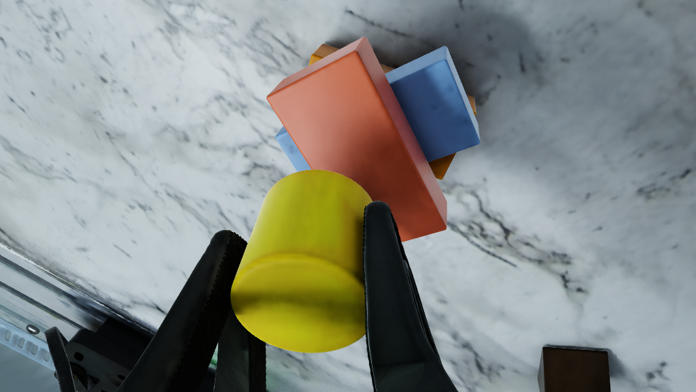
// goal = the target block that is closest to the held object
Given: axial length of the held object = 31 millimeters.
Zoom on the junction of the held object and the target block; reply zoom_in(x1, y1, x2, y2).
zoom_in(160, 0, 550, 390)
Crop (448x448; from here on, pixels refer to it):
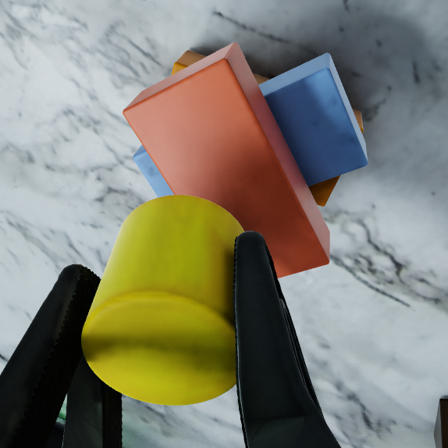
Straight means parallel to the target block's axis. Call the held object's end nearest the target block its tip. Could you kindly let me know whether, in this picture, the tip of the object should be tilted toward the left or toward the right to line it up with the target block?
The tip should be tilted toward the right.
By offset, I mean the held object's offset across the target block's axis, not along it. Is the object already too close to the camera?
No
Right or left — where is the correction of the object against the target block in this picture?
Right
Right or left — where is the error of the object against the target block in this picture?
Left
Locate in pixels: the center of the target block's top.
(231, 192)
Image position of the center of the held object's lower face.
(183, 248)
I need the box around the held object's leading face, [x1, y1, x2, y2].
[118, 192, 249, 296]
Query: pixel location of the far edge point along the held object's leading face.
(167, 294)
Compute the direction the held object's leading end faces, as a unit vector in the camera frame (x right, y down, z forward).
[0.05, -0.57, 0.82]
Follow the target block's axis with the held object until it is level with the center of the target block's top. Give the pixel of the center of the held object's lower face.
(202, 204)
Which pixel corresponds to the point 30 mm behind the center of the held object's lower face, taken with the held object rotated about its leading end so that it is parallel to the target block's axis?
(140, 349)
